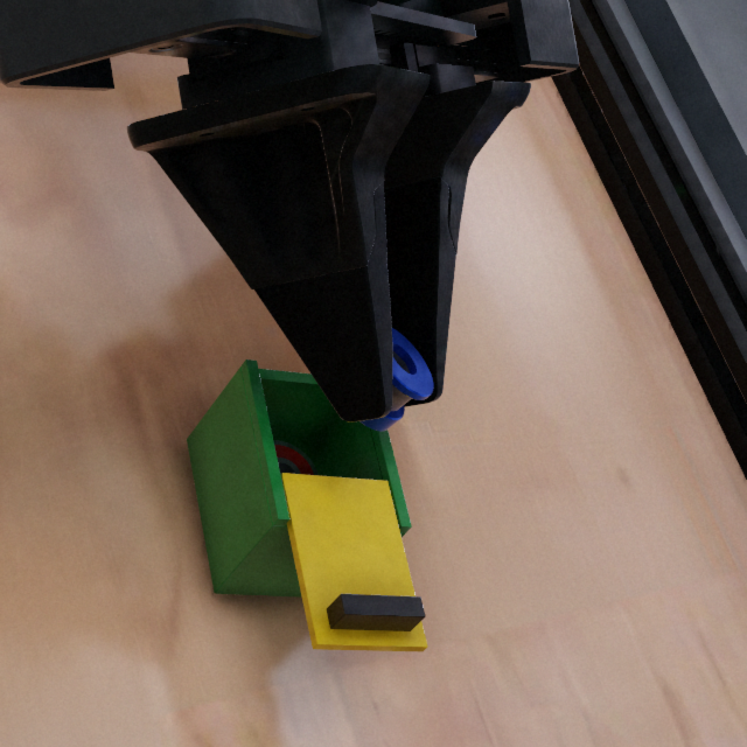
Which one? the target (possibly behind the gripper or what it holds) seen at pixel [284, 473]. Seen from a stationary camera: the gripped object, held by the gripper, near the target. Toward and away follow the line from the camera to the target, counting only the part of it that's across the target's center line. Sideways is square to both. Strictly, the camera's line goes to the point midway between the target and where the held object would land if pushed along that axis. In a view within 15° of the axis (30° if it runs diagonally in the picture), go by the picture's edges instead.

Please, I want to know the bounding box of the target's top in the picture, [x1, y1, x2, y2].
[247, 439, 320, 508]
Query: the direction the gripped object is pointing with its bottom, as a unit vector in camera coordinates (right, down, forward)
[-0.71, 0.58, 0.39]
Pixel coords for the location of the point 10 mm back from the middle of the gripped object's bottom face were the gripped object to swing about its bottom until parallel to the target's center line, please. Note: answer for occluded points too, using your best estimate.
(379, 371)
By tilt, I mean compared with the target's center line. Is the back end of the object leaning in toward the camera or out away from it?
away
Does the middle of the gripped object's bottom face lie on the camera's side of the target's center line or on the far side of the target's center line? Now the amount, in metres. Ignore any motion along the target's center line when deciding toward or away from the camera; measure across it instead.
Far side, 0.004 m
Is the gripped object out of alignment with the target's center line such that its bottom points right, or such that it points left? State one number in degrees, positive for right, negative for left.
-10
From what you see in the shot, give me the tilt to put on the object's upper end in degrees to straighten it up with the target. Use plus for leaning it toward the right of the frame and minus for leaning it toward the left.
-10°
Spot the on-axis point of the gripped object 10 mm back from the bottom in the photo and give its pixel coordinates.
(390, 369)
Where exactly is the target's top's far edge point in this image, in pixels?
(303, 450)
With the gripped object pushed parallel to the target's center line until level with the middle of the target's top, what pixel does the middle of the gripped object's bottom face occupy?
(297, 468)
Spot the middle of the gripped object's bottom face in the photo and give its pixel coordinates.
(358, 395)
